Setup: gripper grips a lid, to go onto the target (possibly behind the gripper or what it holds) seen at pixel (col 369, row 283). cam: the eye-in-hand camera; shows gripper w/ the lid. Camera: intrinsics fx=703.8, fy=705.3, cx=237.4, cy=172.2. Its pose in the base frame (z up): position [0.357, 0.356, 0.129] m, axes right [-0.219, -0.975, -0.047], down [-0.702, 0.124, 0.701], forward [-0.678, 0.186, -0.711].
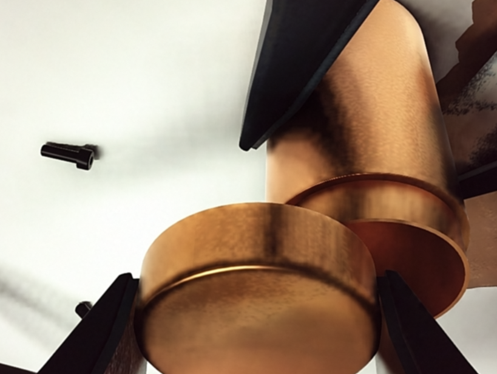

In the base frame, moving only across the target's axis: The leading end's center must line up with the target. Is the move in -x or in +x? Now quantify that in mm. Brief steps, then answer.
Move right ≈ 16.6 mm, along [-0.12, -0.99, 0.00]
Move away from the camera ≈ 9.5 mm, along [-0.99, 0.12, 0.00]
x: 16.6 × -0.12 + 9.5 × -0.99 = -11.4 mm
Answer: -x, 11.4 mm
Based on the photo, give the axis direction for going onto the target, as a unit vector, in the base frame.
[0.00, 0.00, -1.00]
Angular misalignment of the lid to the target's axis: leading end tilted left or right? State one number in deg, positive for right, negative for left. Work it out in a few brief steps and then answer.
Leading end at [257, 280]
10 mm back along its center line: [257, 341]
If it were straight, that would be at [255, 341]
The difference has a component of 1.9 px right
At about 7.47 px/mm, that's 1.9 / 7.47 = 0.3 mm
Its rear end leans asin(0.3 / 10) = 2° that way, so its leading end points left
Answer: -2
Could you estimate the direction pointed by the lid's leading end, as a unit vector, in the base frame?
[0.01, 0.02, -1.00]
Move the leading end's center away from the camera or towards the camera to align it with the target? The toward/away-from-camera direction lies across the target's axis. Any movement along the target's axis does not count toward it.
away
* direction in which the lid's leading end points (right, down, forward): [0.02, -0.70, 0.71]
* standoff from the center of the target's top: 6.1 mm
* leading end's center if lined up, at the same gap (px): [372, 316]
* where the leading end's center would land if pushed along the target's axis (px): [258, 247]
